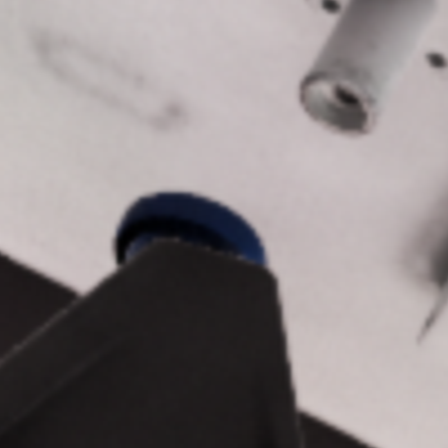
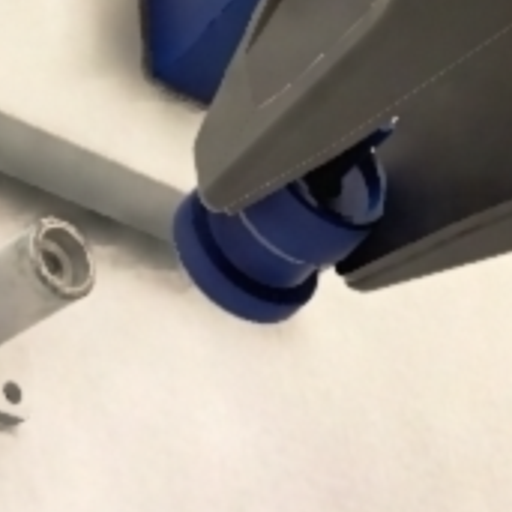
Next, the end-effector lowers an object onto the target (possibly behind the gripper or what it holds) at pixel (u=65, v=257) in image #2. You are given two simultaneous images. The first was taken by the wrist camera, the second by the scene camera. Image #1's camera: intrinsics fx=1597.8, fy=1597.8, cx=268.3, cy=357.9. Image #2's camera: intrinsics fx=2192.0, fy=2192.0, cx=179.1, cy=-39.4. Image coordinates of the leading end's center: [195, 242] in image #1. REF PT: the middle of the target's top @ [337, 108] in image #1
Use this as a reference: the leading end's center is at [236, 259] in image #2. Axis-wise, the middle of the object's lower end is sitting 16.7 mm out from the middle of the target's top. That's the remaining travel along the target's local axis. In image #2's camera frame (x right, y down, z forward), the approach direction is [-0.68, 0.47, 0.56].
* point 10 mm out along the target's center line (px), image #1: [293, 187]
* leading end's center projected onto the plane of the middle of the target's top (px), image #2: [113, 329]

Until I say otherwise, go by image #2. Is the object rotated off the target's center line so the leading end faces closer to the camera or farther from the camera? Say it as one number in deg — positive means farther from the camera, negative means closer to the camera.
2.6

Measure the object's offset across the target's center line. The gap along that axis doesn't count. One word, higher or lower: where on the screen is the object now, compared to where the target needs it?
lower

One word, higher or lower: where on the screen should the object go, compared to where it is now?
higher

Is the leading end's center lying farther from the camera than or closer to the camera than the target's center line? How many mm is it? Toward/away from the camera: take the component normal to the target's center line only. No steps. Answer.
1 mm farther

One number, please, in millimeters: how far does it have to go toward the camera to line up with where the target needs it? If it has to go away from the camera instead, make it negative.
+1 mm
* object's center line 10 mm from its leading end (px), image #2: [299, 195]
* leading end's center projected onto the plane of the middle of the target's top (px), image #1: [270, 112]
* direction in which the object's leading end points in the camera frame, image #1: [0.26, -0.77, 0.58]

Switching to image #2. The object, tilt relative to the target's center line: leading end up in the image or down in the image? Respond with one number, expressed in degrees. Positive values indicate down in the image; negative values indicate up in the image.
11.9
